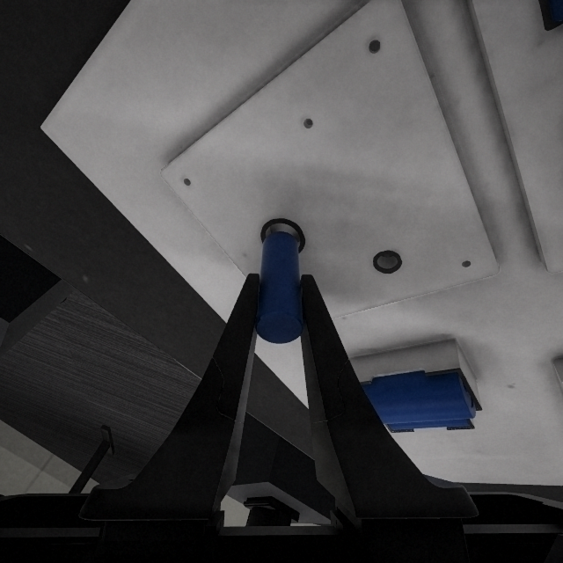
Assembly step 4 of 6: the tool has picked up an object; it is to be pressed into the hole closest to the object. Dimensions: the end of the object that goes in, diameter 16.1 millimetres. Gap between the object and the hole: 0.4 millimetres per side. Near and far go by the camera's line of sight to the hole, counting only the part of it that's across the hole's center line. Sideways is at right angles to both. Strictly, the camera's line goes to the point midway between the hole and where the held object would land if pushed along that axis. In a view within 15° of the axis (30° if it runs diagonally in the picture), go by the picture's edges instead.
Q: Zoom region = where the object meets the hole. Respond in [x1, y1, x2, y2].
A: [130, 160, 320, 350]
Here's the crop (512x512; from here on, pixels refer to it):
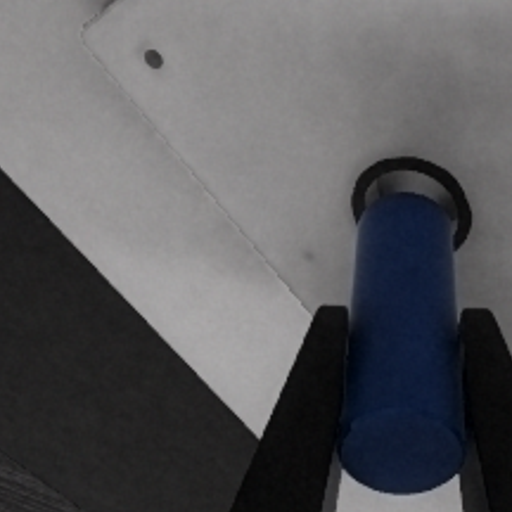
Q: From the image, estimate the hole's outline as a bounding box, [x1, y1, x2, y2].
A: [364, 170, 458, 252]
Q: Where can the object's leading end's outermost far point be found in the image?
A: (389, 268)
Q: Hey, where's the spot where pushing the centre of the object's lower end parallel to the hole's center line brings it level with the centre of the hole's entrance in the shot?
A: (417, 205)
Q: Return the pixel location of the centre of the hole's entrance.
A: (410, 212)
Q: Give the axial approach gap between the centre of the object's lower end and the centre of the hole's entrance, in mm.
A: 8.3
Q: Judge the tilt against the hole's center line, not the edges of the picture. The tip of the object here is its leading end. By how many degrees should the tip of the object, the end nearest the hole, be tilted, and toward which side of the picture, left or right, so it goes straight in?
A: 13° to the right
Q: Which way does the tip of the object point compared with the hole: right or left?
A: Left
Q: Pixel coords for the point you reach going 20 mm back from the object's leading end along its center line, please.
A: (404, 306)
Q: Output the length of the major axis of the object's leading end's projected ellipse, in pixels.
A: 95
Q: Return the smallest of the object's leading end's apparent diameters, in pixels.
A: 80
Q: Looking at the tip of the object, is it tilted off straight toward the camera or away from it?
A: Away
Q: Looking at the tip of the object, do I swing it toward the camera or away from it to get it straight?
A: Toward
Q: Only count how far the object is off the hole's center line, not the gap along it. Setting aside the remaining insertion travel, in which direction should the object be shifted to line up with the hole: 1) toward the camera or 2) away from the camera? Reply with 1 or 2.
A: 2
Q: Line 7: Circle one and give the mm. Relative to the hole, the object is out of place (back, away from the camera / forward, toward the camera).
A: Forward, toward the camera, 2.0 mm
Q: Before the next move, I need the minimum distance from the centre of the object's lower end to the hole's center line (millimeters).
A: 2.1
